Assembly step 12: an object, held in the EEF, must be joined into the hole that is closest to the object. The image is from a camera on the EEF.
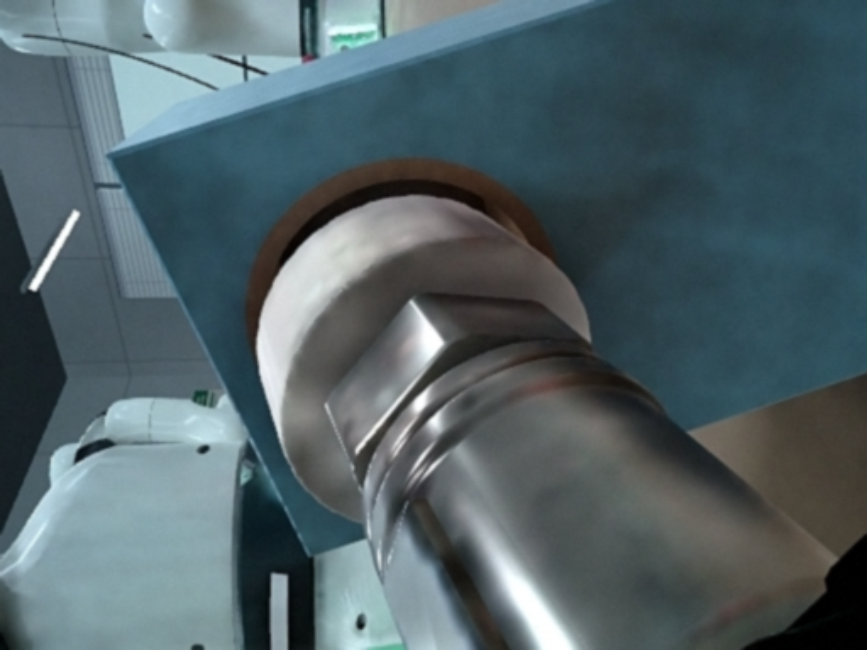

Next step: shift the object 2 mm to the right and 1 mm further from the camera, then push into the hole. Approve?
Not yet. Swing the object's tail end 11 deg to the left and 5 deg nearer to the camera, pivoting on its leading end. Then make that move, and guide it straight in.
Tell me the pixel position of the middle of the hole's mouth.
(409, 317)
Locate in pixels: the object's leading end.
(402, 334)
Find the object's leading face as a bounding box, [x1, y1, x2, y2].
[256, 194, 528, 453]
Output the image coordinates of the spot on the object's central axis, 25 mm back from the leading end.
(469, 425)
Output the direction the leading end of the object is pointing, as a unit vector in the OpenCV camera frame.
[-0.37, -0.43, 0.83]
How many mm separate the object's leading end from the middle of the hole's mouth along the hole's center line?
7 mm
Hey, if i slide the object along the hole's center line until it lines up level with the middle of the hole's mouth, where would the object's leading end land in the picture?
(397, 315)
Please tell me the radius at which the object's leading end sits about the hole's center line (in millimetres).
2
